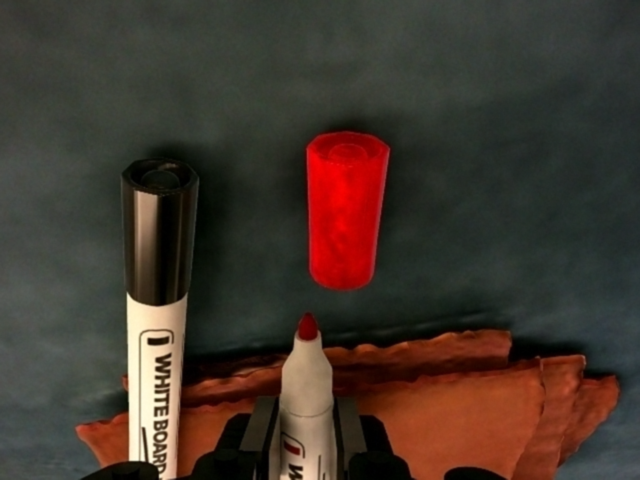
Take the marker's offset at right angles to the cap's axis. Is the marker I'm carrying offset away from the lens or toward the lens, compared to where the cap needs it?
It's offset toward the lens.
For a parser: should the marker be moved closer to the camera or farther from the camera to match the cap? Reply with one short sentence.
It should be moved farther from the camera.
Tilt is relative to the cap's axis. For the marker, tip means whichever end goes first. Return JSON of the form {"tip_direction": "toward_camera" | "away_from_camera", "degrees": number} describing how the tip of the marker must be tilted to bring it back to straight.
{"tip_direction": "toward_camera", "degrees": 7}
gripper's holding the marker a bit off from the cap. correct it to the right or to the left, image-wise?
to the right
